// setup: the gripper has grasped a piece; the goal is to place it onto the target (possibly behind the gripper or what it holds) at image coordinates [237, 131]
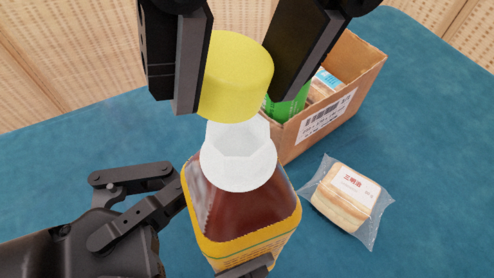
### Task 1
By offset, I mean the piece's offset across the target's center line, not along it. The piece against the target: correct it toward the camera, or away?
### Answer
toward the camera

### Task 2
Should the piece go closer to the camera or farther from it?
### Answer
Closer

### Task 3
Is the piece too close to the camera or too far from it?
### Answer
Too far

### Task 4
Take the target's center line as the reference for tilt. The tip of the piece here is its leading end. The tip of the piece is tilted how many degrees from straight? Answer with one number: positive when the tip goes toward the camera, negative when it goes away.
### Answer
+3°

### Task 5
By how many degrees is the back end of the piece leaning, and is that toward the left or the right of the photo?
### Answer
14°, toward the right.

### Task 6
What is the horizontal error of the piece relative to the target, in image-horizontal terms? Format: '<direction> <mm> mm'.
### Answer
left 4.8 mm

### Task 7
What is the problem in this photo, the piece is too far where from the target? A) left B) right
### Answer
A
